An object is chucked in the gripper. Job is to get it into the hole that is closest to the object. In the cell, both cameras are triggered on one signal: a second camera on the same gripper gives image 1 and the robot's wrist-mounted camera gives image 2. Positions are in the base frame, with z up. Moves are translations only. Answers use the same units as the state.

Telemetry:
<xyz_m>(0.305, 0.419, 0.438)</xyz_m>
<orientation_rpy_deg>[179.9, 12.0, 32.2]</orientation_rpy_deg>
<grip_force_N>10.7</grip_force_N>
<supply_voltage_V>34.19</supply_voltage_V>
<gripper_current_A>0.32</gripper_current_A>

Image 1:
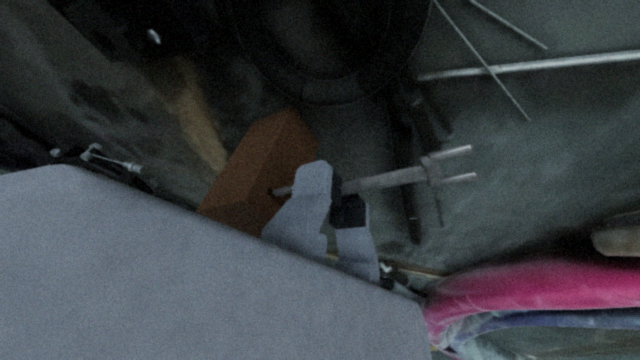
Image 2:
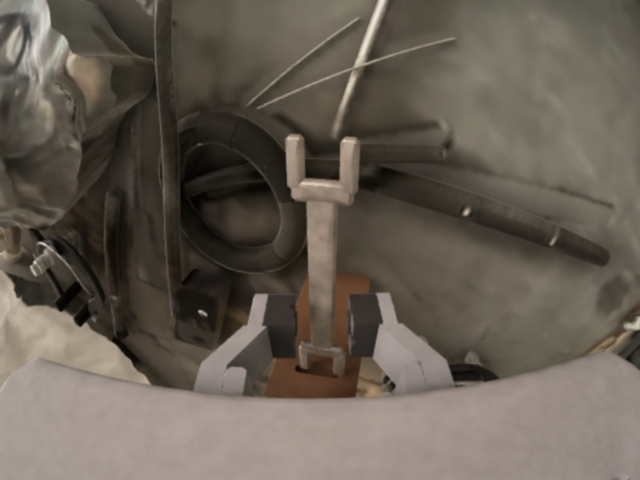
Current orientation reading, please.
[179.9, 12.0, 32.2]
